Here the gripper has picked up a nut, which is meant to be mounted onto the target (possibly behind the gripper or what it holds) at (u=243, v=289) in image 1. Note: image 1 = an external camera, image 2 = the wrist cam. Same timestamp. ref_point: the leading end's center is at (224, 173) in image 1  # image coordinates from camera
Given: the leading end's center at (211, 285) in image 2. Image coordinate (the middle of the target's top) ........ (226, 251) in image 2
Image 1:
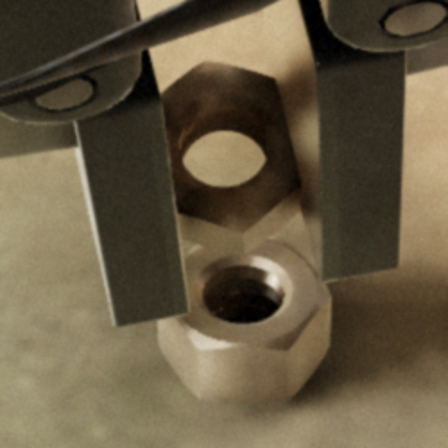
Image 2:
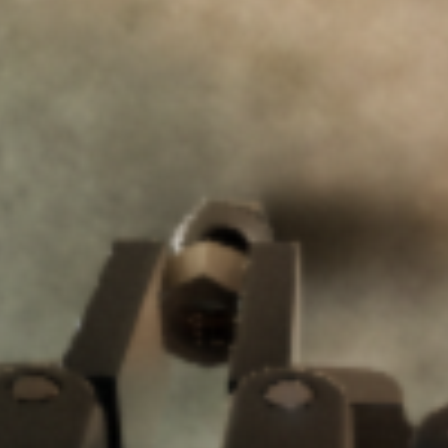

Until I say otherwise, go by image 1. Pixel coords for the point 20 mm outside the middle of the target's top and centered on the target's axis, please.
(242, 140)
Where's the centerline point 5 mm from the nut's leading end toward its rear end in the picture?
(224, 156)
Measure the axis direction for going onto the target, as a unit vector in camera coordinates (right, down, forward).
[0.19, 0.69, 0.69]
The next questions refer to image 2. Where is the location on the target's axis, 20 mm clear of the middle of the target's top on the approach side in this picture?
(225, 276)
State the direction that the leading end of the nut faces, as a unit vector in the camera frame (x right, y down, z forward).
[0.06, -0.45, 0.89]
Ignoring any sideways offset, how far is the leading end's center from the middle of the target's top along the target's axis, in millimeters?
18 mm
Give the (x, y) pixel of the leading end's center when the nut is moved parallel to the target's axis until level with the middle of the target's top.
(213, 262)
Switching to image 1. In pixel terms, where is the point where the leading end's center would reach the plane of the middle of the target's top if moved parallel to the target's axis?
(226, 304)
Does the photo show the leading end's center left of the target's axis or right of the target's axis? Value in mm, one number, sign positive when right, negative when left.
-2
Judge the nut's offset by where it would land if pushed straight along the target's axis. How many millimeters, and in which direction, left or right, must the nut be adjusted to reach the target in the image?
2 mm, right
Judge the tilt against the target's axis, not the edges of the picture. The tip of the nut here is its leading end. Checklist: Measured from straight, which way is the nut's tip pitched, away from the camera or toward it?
The tip is pitched 27° away from the camera.
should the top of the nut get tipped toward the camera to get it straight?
no
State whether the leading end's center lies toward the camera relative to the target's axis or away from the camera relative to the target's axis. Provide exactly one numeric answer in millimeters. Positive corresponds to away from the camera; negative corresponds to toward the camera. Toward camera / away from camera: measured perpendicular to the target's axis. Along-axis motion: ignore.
-2
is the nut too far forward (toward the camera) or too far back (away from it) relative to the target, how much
too far forward, 2 mm
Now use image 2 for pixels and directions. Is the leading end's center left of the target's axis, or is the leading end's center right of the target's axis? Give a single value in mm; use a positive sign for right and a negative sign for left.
-2
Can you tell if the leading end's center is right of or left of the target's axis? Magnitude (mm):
Left, 2 mm
